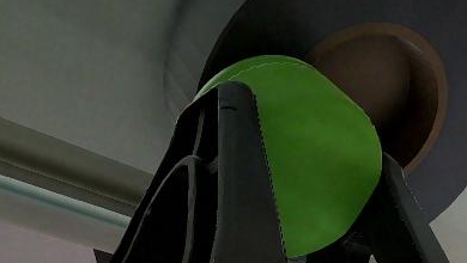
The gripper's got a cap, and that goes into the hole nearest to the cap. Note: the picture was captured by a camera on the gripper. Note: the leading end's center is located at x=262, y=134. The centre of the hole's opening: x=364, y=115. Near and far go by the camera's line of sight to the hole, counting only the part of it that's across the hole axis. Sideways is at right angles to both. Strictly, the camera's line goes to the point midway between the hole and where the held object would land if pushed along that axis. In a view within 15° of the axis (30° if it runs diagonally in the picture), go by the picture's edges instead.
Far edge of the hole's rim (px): x=408, y=163
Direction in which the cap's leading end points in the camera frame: [-0.40, -0.41, 0.82]
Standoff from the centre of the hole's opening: 2.1 mm
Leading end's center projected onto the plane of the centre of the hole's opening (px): x=258, y=129
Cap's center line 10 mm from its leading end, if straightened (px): x=282, y=158
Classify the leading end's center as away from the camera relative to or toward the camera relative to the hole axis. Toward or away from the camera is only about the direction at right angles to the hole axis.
Toward
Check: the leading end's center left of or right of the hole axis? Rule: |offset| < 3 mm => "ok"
Left
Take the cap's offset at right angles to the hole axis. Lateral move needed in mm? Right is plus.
15.6 mm
